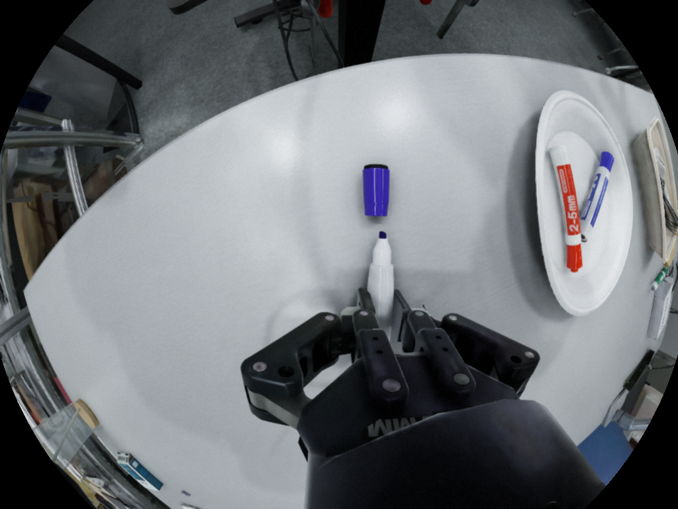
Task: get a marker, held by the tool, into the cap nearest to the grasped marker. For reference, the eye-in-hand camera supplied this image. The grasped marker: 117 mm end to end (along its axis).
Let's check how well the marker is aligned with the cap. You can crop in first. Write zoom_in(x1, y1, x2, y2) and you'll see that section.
zoom_in(340, 190, 440, 290)
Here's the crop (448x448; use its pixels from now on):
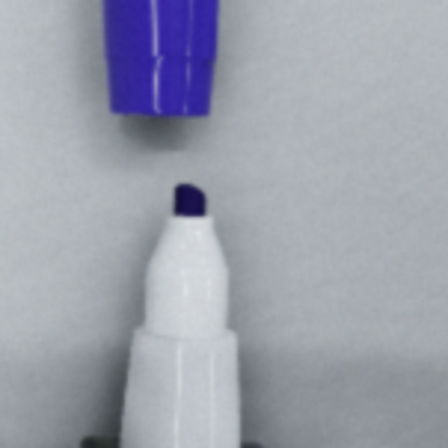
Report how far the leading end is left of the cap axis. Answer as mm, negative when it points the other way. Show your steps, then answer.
Leading end at [187, 183], cap at [159, 115]
Gap along the axis ≈ 9.7 mm
Pushed straight in, it lands at [189, 116]
Its miss has a component of 29.7 px right
Scale that way ≈ 6.94 px/mm
Offset = 29.7 / 6.94 = 4.3 mm
Answer: -4.3
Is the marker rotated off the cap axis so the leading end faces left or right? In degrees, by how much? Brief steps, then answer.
Leading end at [187, 183]
30 mm back along its center line: [180, 387]
If it were straight, that would be at [181, 387]
The difference has a component of 1.2 px left
At about 6.74 px/mm, that's 1.2 / 6.74 = 0.2 mm
Its back end leans asin(0.2 / 30) = 0° that way
Answer: 0°
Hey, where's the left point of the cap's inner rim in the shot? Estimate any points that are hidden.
[115, 114]
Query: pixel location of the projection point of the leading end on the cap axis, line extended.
[158, 182]
